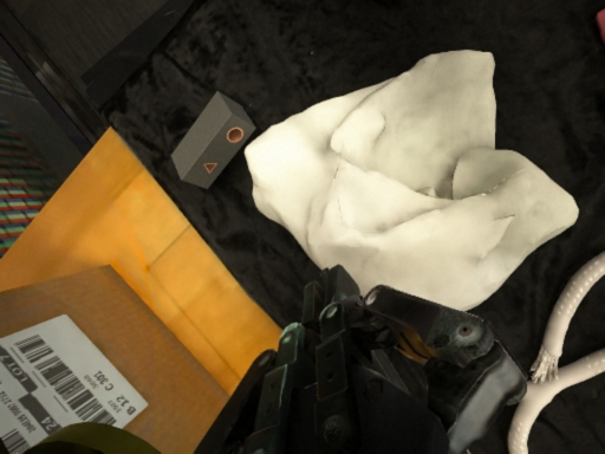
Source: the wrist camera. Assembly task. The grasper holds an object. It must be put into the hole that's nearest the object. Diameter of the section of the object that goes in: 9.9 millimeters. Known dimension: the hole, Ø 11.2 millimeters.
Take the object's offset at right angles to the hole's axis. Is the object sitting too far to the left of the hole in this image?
No
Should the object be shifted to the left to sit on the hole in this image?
Yes
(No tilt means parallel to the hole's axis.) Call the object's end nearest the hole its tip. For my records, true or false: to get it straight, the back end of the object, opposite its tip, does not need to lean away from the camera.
True
